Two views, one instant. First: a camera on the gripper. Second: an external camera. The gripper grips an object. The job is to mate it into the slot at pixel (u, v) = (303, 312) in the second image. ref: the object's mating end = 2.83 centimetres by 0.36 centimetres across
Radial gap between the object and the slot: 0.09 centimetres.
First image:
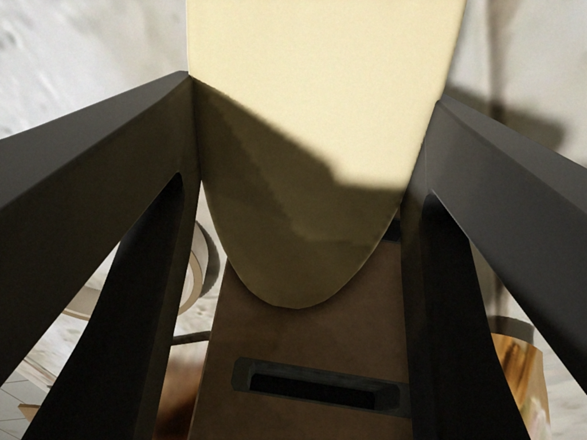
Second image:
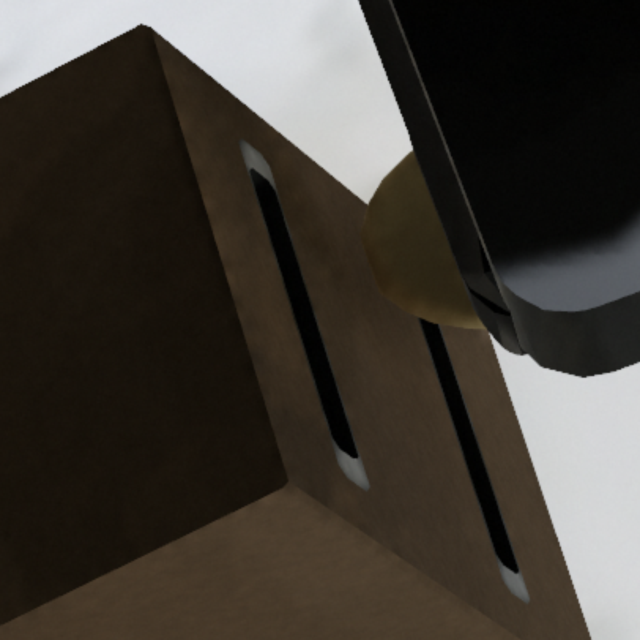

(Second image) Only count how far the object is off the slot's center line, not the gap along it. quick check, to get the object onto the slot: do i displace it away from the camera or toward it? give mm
toward the camera, 17.8 mm
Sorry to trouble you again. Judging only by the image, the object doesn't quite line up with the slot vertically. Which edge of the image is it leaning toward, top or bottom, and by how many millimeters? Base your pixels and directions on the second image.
Top, 1.3 mm
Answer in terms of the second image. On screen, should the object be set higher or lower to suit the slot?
lower
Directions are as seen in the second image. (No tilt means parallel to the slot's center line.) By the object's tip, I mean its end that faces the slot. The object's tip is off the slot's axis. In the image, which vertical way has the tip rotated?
Up
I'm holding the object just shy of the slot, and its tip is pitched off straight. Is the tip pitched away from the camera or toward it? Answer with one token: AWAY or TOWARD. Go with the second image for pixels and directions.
TOWARD
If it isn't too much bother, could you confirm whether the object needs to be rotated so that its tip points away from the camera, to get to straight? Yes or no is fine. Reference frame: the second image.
Yes
